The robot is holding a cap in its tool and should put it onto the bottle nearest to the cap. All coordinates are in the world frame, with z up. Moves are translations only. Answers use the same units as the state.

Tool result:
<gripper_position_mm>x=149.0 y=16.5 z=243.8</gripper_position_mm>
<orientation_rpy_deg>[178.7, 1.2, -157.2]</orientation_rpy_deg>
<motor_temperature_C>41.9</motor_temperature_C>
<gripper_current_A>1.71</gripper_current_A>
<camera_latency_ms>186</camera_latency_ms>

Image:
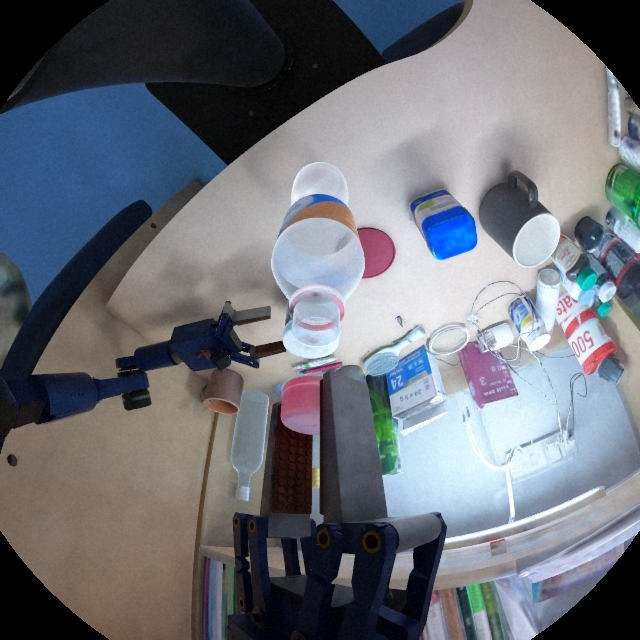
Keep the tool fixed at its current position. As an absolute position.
x=149.0 y=16.5 z=243.8
